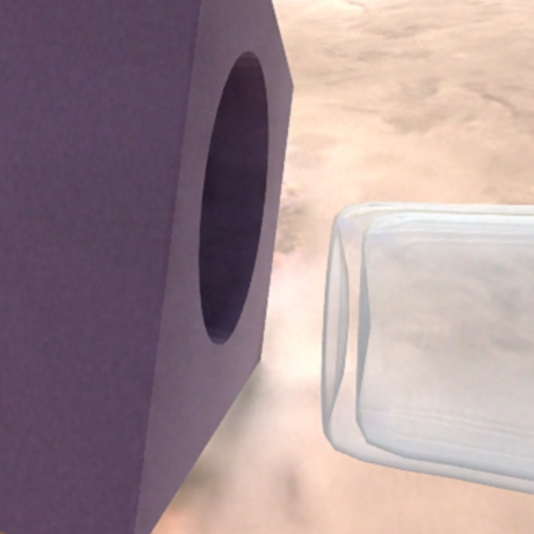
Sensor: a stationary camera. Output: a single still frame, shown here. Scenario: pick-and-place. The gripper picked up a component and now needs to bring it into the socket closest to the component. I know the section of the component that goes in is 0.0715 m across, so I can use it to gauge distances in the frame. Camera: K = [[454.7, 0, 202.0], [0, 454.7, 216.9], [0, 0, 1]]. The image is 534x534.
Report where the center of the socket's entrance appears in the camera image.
[242, 201]
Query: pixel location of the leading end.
[332, 320]
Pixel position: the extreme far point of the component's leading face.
[339, 311]
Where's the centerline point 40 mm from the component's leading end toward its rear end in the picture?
[487, 337]
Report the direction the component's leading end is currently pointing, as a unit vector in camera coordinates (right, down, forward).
[-0.94, -0.03, 0.35]
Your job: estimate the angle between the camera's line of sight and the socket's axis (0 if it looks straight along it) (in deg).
78°
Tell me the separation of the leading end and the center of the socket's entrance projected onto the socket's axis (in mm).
25.8 mm
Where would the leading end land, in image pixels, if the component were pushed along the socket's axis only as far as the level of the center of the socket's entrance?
[247, 305]
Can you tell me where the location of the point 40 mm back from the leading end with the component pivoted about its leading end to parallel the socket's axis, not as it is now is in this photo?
[483, 345]
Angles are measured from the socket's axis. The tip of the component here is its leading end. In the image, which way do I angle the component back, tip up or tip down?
Tip up
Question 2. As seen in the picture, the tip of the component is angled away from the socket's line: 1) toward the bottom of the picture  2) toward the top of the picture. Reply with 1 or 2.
1
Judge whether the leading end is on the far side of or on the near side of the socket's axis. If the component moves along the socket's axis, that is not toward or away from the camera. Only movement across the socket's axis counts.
Far side
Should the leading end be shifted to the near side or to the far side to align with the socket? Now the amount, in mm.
Near side, 28.3 mm
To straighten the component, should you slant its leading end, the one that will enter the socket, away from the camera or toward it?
toward
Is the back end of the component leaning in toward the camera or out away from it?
toward
